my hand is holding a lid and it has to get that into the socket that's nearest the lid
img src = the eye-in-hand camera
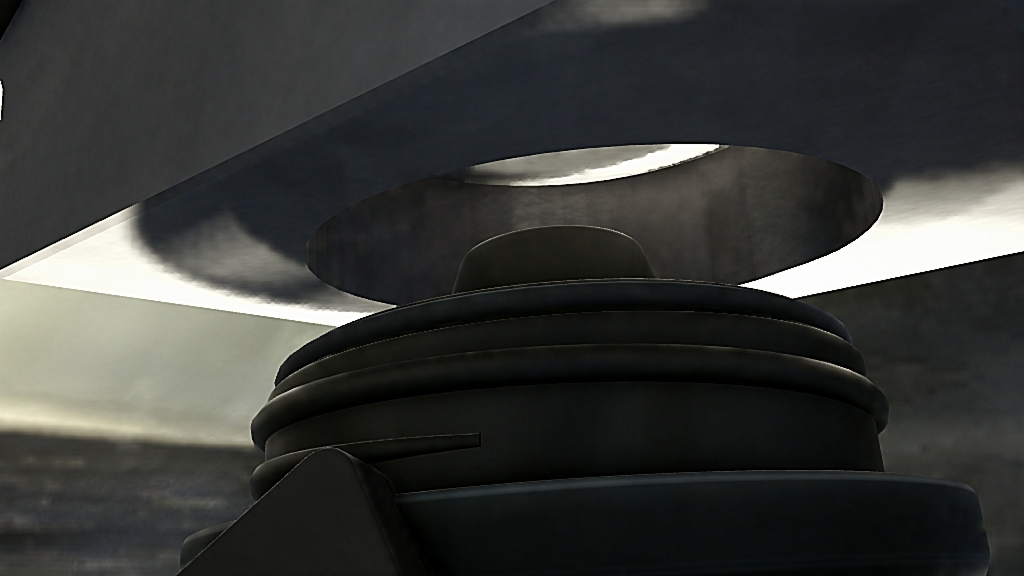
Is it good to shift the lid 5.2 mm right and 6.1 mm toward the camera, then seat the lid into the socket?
Not yet. That move goes the wrong way. Tilt the lid's back end 5.8° away from the camera, pivoting on its leading end. Shift the lid 5.2 mm right and 6.1 mm away from the camera. Then push it straight in.

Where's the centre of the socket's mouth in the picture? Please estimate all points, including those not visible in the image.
[589, 252]

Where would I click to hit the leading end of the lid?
[551, 259]

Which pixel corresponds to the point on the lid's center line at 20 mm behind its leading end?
[562, 406]

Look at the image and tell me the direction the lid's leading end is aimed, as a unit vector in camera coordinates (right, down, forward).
[-0.06, -0.94, 0.33]

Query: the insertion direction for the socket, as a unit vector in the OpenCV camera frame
[-0.07, -0.97, 0.24]

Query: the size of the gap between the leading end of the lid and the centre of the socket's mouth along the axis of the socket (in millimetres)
2.2 mm

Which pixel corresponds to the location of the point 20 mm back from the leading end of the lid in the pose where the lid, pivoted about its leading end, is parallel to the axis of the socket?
[563, 409]

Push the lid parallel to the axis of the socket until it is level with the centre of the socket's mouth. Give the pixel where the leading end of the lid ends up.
[550, 243]
